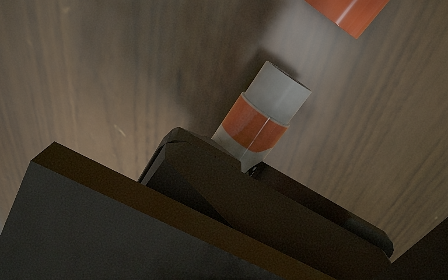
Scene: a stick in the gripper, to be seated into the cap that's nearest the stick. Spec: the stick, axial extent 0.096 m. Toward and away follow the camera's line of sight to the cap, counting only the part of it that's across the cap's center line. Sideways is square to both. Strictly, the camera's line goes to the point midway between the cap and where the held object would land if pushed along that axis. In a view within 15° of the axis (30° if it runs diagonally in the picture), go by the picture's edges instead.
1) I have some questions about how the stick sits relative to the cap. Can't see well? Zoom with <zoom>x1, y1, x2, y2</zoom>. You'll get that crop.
<zoom>210, 0, 430, 220</zoom>
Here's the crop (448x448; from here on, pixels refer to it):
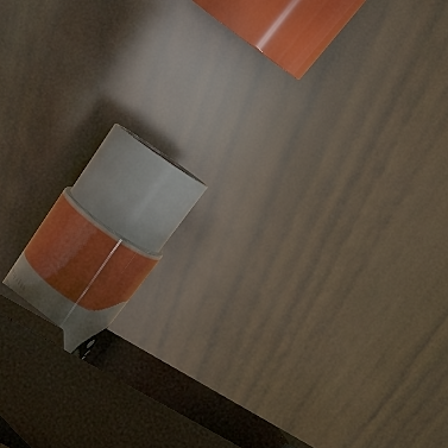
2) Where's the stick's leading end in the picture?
(161, 154)
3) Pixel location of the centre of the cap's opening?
(243, 38)
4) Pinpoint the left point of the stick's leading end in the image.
(115, 122)
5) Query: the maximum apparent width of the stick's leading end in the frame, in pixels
112 px
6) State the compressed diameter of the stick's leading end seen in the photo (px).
5 px
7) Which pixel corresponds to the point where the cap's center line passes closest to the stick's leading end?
(157, 148)
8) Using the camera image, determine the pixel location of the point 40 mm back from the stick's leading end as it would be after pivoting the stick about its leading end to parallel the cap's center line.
(60, 283)
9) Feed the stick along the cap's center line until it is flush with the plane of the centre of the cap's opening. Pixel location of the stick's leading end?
(249, 43)
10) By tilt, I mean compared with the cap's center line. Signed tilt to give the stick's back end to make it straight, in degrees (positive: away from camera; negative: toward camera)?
+10°
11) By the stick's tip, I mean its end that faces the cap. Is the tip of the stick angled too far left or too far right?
Too far left
